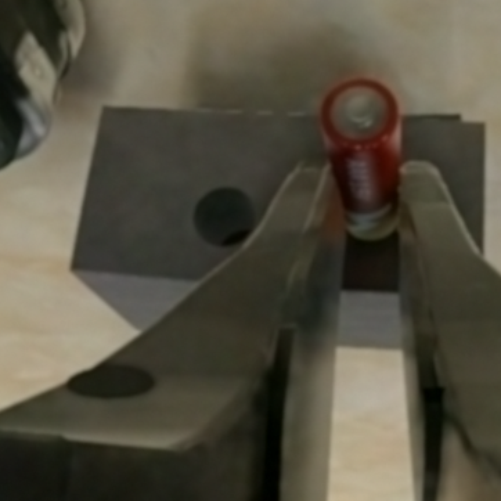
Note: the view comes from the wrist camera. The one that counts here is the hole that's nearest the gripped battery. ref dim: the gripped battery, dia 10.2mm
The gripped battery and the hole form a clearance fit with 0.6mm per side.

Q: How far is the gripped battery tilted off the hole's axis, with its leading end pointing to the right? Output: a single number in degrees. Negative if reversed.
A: -0.3
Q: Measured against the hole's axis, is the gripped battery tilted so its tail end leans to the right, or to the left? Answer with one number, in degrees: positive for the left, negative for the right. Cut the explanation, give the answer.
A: -0.3
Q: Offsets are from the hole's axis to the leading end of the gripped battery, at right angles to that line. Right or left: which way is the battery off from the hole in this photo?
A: It's off to the left.
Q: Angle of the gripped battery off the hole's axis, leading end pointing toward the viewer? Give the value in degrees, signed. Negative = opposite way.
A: -3.8
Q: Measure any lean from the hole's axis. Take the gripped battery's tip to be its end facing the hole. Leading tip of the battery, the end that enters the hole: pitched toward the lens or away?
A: Away
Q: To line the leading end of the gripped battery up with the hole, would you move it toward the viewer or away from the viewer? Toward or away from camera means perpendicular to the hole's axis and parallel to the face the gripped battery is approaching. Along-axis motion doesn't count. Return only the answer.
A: Toward
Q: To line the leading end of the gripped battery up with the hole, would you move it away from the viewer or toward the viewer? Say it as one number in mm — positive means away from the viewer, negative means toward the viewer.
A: -1.9
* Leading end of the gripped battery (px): (371,212)
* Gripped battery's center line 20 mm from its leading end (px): (366,173)
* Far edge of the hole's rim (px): (429,197)
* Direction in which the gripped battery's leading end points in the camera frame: [0.01, 0.43, 0.90]
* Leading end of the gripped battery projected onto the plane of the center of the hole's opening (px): (371,218)
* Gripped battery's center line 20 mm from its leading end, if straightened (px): (365,165)
